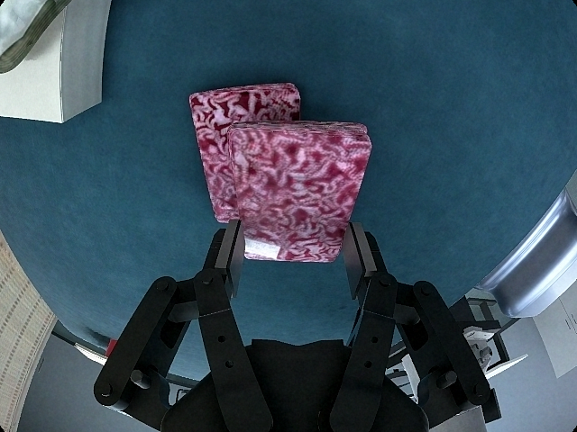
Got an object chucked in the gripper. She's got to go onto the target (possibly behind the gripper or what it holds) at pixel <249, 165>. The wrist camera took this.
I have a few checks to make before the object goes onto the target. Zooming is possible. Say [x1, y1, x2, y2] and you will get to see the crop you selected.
[110, 0, 410, 300]
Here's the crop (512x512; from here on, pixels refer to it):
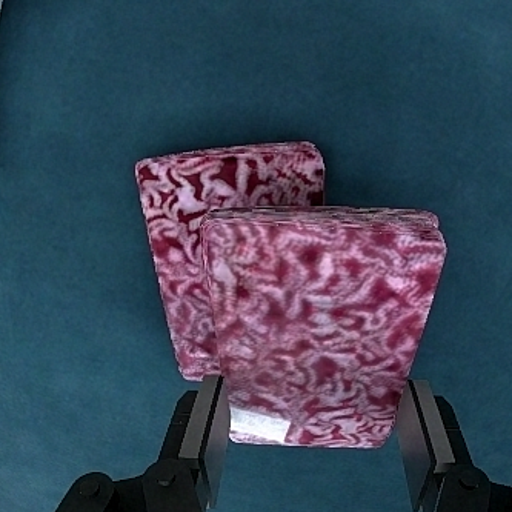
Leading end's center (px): (317, 344)
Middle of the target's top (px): (238, 282)
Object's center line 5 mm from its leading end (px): (317, 356)
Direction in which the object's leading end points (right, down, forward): [0.01, -0.72, 0.69]
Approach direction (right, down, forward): [0.01, -0.63, 0.78]
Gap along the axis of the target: 24.3 mm
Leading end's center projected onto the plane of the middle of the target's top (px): (316, 303)
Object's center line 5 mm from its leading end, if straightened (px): (317, 354)
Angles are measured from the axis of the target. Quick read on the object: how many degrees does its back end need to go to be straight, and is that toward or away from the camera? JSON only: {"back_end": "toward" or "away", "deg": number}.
{"back_end": "toward", "deg": 7}
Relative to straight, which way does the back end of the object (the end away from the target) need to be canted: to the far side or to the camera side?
Camera side
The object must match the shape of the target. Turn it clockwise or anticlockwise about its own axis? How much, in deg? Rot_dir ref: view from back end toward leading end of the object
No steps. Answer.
1° anticlockwise
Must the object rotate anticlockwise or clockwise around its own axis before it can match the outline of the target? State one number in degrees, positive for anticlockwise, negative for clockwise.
1
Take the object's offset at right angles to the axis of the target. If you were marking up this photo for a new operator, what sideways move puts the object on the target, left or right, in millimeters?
Left, 27.4 mm
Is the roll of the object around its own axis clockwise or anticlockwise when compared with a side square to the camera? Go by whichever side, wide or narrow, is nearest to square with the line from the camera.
Clockwise
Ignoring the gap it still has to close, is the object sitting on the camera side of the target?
No
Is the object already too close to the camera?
No
